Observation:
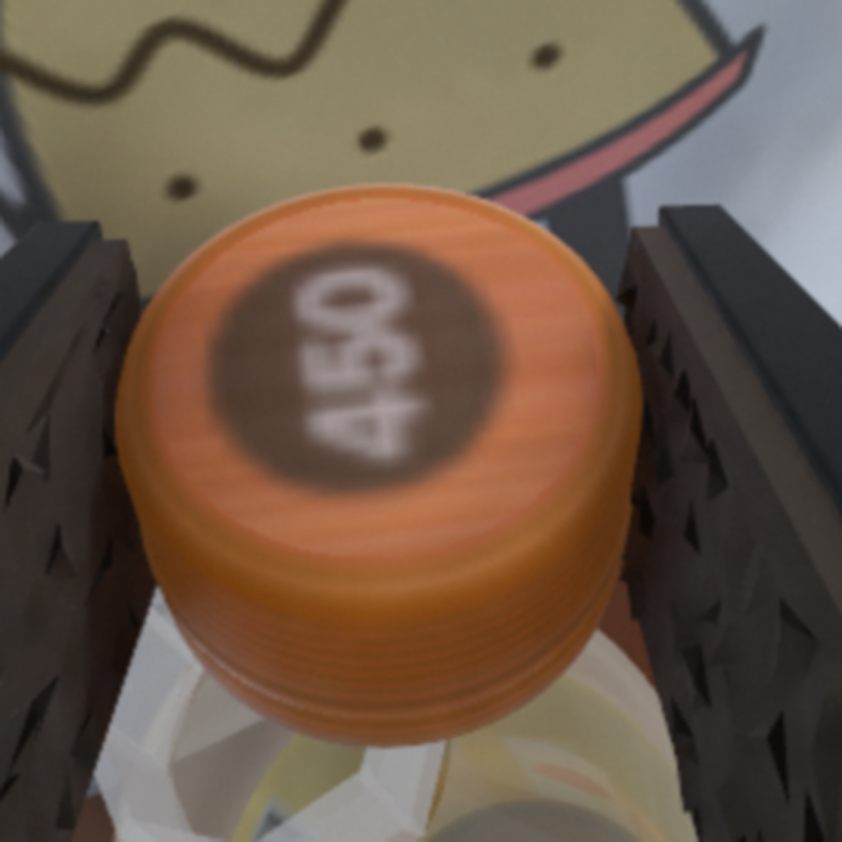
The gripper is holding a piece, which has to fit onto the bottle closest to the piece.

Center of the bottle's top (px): (241, 679)
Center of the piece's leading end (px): (390, 519)
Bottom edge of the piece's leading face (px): (385, 750)
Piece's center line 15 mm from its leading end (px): (379, 395)
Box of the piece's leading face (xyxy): [160, 338, 619, 750]
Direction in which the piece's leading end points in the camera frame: [0.02, 0.64, 0.76]
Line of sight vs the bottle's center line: 28.5°
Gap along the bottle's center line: 1.1 cm
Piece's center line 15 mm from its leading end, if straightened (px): (330, 407)
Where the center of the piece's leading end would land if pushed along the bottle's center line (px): (423, 581)

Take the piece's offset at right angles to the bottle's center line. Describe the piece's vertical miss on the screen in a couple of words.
Too far up

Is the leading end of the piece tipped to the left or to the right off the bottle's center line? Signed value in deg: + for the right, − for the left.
-11.3

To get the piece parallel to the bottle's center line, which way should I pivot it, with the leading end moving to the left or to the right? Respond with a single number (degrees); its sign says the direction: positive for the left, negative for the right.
-11.3

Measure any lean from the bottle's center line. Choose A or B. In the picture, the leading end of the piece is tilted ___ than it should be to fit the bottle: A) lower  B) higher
A

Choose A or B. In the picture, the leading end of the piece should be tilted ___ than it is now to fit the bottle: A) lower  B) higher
B
